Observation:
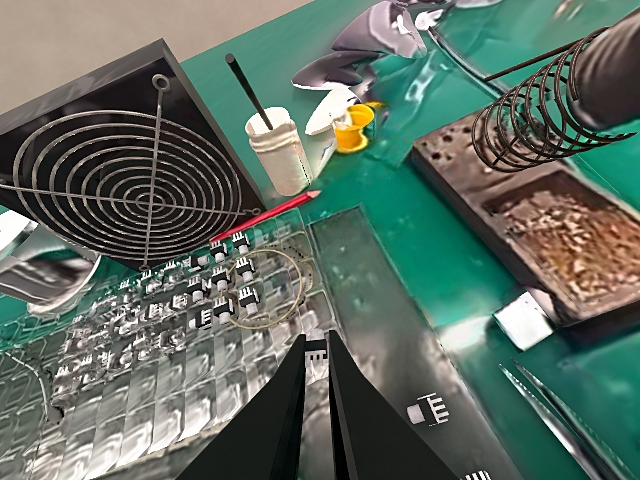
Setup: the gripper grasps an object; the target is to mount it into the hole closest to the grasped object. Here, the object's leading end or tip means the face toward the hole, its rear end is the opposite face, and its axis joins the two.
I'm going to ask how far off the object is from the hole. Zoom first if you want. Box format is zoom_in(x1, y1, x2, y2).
zoom_in(270, 290, 410, 430)
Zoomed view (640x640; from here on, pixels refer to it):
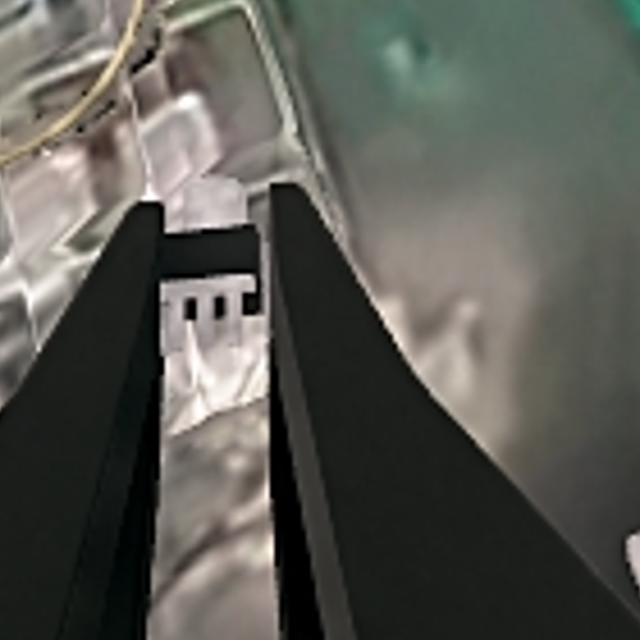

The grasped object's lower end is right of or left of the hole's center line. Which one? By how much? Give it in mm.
Right, 2.3 mm

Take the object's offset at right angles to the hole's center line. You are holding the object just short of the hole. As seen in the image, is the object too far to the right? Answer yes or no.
Yes

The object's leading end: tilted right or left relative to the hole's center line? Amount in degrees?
Left, 1 degree

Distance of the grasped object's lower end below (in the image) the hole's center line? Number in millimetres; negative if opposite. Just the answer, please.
6.0

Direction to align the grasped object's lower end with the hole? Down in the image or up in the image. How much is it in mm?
Up, 6.0 mm

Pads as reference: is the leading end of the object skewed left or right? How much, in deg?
Right, 13 degrees

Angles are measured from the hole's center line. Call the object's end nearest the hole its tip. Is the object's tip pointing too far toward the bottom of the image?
Yes
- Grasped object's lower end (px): (226, 293)
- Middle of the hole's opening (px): (259, 269)
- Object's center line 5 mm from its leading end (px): (215, 273)
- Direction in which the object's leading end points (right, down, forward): [0.21, 0.70, 0.68]
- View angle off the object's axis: 24 degrees
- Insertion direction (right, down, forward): [0.24, 0.52, 0.82]
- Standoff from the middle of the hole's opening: 25.3 mm
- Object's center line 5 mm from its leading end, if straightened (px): (213, 285)
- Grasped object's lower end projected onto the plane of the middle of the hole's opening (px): (279, 324)
